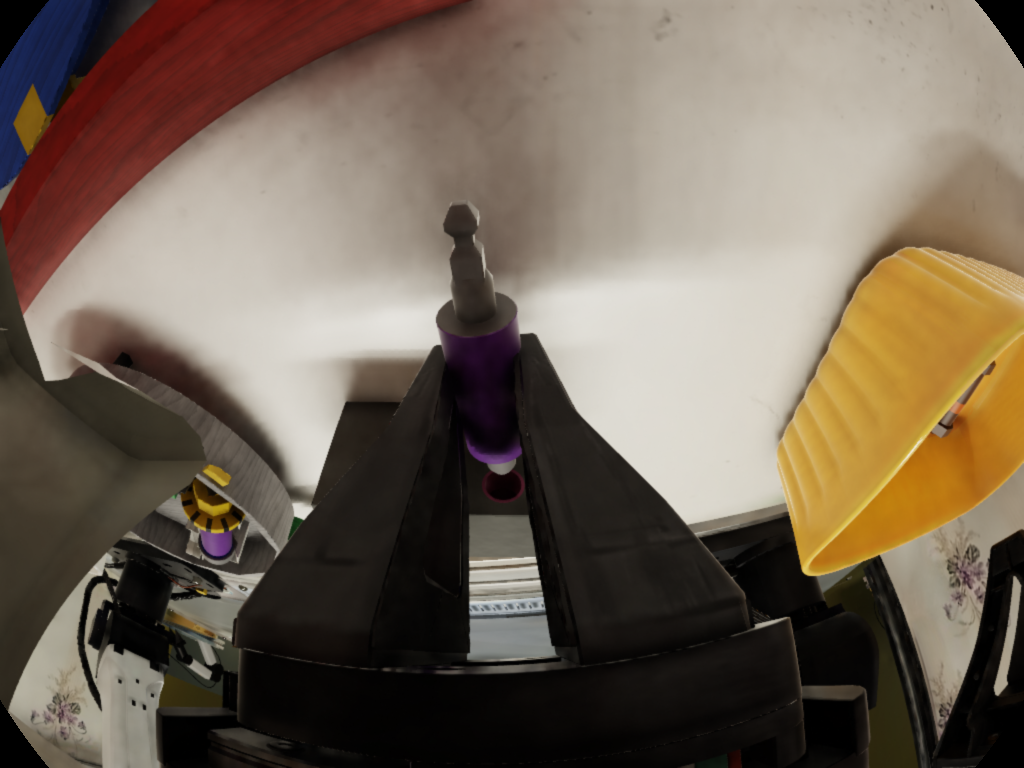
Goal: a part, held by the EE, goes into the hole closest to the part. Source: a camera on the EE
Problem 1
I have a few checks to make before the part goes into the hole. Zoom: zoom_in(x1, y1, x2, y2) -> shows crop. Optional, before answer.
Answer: zoom_in(420, 380, 550, 510)
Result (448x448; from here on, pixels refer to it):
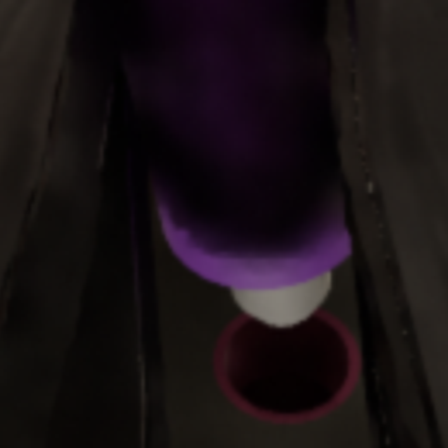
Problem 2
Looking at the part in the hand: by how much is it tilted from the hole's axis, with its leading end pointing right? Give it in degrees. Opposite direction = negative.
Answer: 6
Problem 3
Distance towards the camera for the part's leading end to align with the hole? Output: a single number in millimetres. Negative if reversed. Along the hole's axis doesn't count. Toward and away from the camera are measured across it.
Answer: 2.8
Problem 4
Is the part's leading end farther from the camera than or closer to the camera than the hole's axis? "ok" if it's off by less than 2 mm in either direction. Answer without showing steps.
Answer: farther
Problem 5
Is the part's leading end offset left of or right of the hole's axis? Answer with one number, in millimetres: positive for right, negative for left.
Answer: -0.4
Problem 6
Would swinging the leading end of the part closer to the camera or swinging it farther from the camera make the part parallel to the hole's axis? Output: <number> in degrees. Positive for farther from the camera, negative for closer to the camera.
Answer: -1
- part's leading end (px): (284, 299)
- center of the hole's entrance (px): (286, 360)
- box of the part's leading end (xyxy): [243, 266, 325, 333]
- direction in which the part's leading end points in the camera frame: [0.08, 0.72, 0.69]
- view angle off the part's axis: 35°
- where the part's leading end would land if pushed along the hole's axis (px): (283, 336)
